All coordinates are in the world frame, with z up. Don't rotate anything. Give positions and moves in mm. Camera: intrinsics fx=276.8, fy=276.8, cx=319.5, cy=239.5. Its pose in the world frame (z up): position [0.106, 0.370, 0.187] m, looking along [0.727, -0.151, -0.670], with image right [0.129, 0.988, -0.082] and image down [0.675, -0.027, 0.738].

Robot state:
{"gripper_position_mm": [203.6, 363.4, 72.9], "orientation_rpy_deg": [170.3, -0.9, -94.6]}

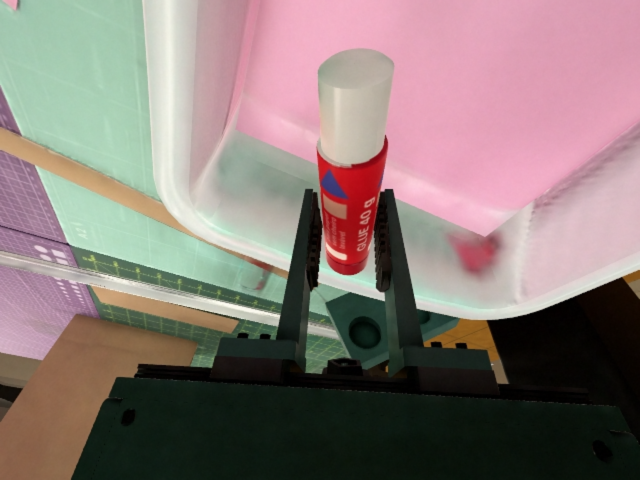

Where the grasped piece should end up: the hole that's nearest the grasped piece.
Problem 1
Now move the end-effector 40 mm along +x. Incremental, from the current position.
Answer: [40.0, 0.0, 0.0]
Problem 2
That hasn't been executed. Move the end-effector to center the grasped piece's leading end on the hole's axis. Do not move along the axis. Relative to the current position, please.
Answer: [0.0, 10.2, 4.6]
